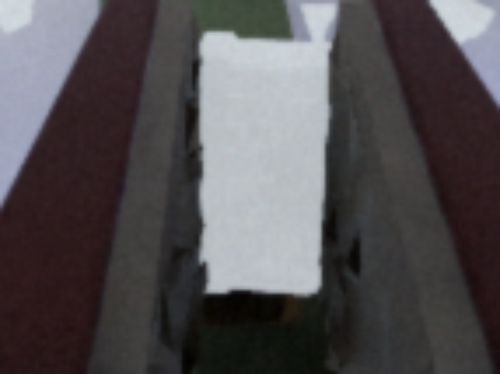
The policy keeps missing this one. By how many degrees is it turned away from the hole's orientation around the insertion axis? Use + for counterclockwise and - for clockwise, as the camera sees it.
-13°

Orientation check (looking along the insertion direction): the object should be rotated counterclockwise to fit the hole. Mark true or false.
True

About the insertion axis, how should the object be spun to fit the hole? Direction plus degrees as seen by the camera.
CCW 13°

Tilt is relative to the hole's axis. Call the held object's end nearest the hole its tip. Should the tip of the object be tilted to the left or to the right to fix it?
The tip should be tilted to the left.

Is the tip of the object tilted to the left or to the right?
The tip is tilted to the right.

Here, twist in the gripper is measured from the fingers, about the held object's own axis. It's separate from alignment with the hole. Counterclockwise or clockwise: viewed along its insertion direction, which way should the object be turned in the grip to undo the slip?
It should be turned counterclockwise in the grip.

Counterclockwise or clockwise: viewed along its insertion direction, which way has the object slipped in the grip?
It has slipped clockwise in the grip.

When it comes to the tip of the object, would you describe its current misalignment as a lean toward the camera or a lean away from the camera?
Toward

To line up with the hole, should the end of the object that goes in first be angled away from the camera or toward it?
away

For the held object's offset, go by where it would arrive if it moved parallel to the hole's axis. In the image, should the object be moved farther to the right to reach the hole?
No

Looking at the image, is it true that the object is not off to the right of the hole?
No

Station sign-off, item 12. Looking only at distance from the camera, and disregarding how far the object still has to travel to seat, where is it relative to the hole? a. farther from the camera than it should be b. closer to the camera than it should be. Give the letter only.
a

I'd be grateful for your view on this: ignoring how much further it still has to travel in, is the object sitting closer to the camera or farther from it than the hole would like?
farther
